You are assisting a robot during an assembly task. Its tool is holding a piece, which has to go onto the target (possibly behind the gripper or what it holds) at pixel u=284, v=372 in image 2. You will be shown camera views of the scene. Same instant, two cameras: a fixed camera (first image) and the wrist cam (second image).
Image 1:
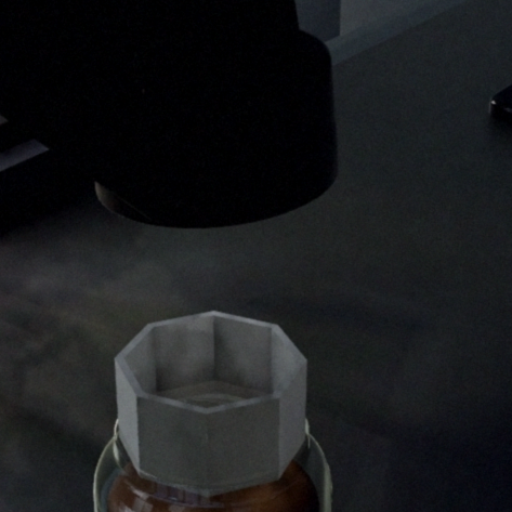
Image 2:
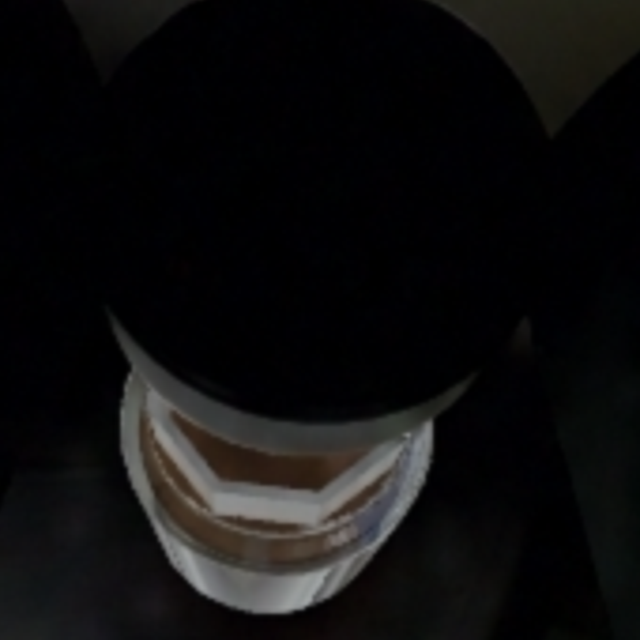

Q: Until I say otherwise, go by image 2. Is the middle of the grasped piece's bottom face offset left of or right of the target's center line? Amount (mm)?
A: right, 1 mm
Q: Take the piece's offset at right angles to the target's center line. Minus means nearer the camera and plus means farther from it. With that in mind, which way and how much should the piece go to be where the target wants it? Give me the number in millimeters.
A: -2 mm
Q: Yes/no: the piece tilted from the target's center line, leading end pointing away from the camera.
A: yes
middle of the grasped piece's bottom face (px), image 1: [217, 177]
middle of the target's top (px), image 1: [210, 358]
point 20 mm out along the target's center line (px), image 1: [208, 250]
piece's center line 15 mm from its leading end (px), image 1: [207, 83]
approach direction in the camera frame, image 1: [0.03, 0.90, 0.43]
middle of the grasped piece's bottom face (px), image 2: [308, 250]
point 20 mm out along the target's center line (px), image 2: [292, 317]
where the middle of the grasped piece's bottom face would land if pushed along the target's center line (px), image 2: [291, 355]
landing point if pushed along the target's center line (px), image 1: [220, 363]
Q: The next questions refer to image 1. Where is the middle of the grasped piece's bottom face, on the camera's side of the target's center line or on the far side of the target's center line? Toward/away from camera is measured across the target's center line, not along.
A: camera's side
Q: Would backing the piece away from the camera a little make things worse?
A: No
